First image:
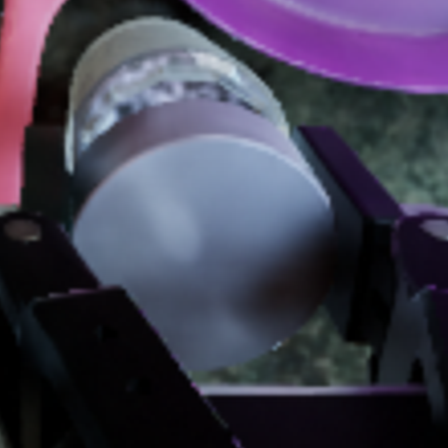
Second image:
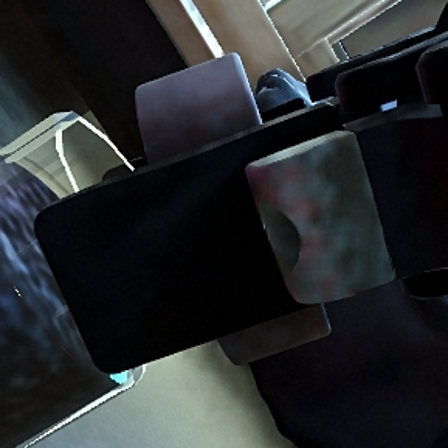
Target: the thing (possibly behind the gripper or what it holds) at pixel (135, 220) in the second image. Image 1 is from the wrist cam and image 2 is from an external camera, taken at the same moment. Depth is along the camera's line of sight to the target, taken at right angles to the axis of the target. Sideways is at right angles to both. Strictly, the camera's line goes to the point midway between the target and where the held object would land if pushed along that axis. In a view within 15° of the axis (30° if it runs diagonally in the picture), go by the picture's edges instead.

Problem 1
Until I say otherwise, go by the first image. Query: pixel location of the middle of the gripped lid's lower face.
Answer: (185, 214)
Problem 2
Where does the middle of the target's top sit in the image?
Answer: (183, 175)
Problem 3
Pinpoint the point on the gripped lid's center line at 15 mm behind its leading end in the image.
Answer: (201, 262)
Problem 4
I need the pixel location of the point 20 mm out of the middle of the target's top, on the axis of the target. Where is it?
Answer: (197, 205)
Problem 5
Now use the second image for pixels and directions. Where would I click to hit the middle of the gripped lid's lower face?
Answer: (190, 229)
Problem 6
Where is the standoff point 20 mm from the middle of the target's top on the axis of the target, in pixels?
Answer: (248, 148)
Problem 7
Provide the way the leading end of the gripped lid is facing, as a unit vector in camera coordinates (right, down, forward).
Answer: [-0.95, 0.32, 0.05]
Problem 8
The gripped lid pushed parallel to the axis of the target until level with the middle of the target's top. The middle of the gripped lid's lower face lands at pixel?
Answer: (155, 251)
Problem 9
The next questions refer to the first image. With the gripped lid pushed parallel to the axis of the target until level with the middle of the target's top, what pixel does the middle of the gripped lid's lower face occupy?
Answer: (181, 204)
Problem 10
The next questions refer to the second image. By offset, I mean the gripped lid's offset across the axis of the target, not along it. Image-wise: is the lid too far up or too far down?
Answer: Too far down
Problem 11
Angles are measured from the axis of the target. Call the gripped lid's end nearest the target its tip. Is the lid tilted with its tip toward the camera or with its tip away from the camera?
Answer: It's tilted 5.4° with its tip toward the camera.
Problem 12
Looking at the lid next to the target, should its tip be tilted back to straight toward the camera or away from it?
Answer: Its tip should be tilted back away from the camera.
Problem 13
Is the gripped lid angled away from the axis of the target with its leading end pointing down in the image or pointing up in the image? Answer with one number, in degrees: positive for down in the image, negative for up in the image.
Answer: -12.5
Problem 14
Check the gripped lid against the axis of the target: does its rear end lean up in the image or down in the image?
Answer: Down
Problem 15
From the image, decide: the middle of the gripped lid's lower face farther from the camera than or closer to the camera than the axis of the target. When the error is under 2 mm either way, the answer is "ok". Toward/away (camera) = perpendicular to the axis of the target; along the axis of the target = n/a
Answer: ok
